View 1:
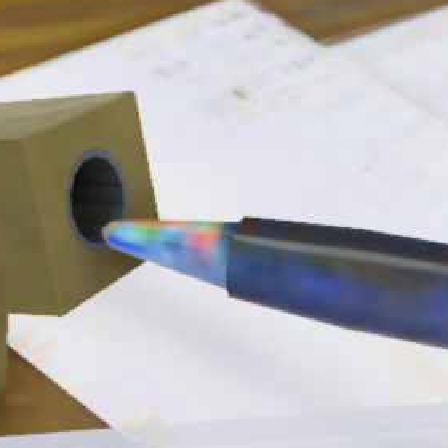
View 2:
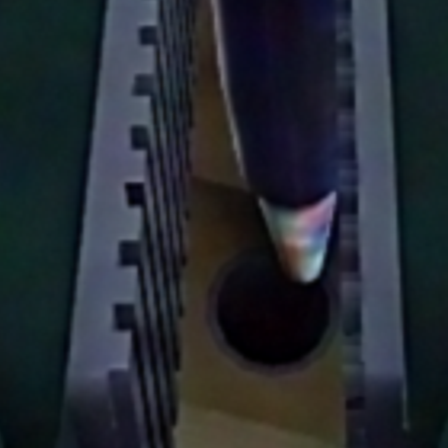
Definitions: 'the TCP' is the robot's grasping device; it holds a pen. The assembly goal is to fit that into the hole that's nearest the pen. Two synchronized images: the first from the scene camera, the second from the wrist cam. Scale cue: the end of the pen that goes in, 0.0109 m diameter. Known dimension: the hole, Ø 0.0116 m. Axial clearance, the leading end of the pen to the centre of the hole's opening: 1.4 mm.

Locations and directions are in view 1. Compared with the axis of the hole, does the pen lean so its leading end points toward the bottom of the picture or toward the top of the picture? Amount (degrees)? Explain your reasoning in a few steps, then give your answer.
Leading end at [102, 231]
30 mm back along its center line: [332, 274]
If it were straight, that would be at [314, 232]
The difference has a component of 43.9 px toward the bottom of the picture
At about 8.58 px/mm, that's 43.9 / 8.58 = 5.1 mm
Its tail end leans asin(5.1 / 30) = 10° that way, so its leading end points toward the top of the picture
Answer: Up, 10°
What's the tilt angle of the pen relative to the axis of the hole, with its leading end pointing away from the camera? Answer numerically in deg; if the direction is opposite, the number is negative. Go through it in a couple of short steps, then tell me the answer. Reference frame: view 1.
If it were straight, the pen would be seen about 53° from end-on
It's seen about 69° from end-on
Its tail end leans 69 - 53 = 16° further from the camera, so its leading end points nearer to the camera
Answer: -16
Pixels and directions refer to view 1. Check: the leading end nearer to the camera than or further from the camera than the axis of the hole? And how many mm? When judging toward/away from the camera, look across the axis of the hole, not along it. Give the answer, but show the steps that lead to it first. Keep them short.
View 1: leading end at [102, 231], hole at [97, 200]
View 2: leading end at [303, 276], hole at [273, 309]
Let g be the gap along the axis, d the offset away from view 1's camera, and s the offset downward in view 1
s ≈ 4.1 mm
In view 1 it looks 0.5 mm out along the axis: 0.8 g + 0.6 d - 0.01 s = 0.5
In view 2 it looks 2.2 mm across the axis (right is positive): -0.95 d + 0.33 s = 2.2
Solving: g = 1.3 mm, d = -0.9 mm
Answer: Nearer, 0.9 mm
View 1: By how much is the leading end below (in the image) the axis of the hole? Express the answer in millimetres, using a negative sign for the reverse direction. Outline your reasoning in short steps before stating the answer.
Leading end at [102, 231], hole at [97, 200]
Gap along the axis ≈ 1.4 mm
Pushed straight in, it lands at [93, 231]
Its miss has a component of 31.3 px toward the bottom of the picture
Scale that way ≈ 7.64 px/mm
Offset = 31.3 / 7.64 = 4.1 mm
Answer: 4.1
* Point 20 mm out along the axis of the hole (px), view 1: [230, 197]
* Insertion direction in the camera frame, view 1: [-0.79, 0.01, 0.61]
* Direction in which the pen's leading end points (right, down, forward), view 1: [-0.91, -0.16, 0.38]
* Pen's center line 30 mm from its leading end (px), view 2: [288, 84]
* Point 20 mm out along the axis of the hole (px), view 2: [289, 242]
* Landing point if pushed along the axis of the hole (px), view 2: [302, 281]
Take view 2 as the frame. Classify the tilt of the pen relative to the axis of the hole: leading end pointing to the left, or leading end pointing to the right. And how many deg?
Right, 11°
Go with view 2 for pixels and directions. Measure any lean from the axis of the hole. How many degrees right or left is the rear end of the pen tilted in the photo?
11° left.
